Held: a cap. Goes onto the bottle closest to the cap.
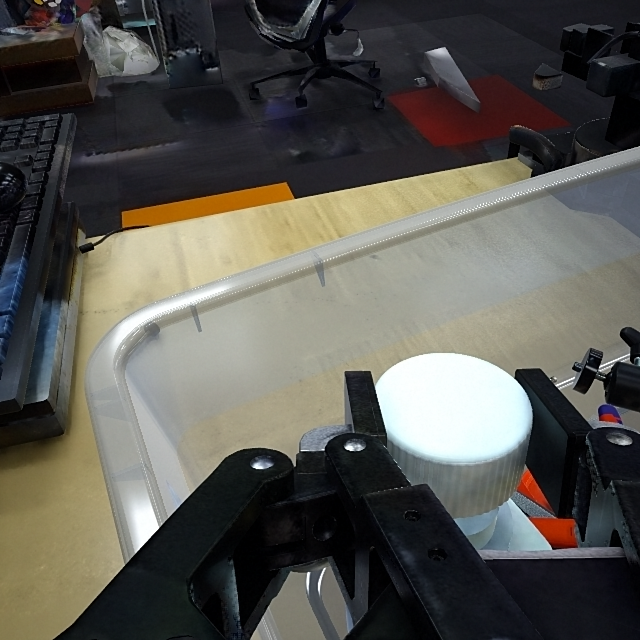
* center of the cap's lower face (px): (444, 455)
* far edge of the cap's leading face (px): (452, 404)
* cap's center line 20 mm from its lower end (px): (450, 401)
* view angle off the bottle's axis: 35 deg
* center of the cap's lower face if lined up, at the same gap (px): (458, 445)
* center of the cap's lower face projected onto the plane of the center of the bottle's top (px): (439, 503)

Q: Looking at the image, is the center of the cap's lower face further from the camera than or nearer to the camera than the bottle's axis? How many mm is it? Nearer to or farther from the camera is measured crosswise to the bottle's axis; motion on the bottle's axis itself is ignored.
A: nearer, 4.2 mm

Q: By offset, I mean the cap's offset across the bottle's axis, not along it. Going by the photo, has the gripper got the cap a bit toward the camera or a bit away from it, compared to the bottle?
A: A bit toward the camera, 4.2 mm.

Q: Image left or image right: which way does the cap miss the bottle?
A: Image left

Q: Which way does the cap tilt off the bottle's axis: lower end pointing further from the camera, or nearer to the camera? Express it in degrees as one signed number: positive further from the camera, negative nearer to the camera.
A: -4

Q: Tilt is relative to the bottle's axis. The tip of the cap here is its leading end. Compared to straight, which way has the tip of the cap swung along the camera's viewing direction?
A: Toward the camera
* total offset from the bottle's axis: 5.3 mm
